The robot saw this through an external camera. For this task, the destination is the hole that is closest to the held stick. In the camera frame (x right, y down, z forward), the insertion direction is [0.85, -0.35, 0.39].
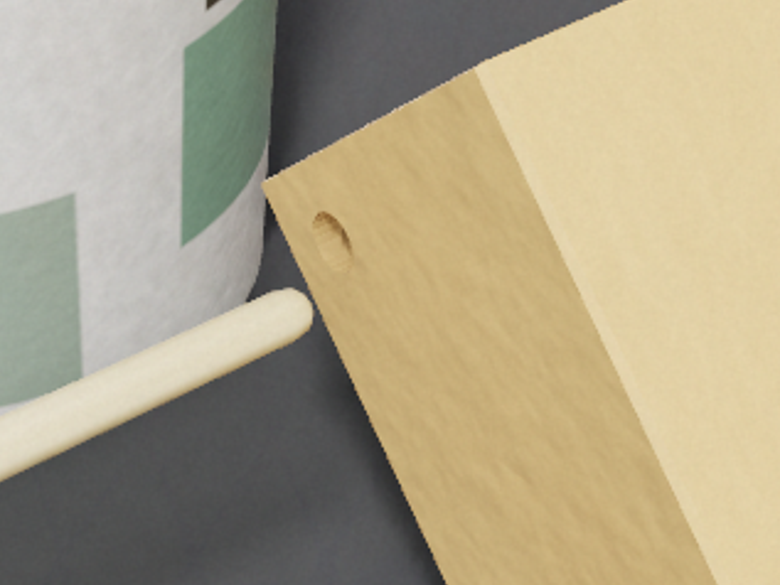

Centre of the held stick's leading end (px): (305, 306)
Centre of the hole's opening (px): (333, 243)
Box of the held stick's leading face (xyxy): [290, 282, 320, 329]
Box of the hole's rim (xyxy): [313, 212, 353, 274]
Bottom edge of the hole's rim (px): (347, 273)
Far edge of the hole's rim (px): (318, 250)
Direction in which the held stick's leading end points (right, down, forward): [0.86, -0.37, 0.36]
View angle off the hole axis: 61 degrees
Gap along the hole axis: 5.4 mm
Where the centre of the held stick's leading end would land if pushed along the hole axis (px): (367, 277)
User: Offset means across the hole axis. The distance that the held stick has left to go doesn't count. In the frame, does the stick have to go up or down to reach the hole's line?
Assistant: It has to go up in the frame.
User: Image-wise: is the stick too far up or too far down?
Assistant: Too far down
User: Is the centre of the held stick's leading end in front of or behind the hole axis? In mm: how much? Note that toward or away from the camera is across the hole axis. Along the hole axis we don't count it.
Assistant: In front, 2.4 mm
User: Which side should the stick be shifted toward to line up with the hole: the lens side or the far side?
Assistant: the far side
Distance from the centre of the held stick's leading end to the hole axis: 4.0 mm
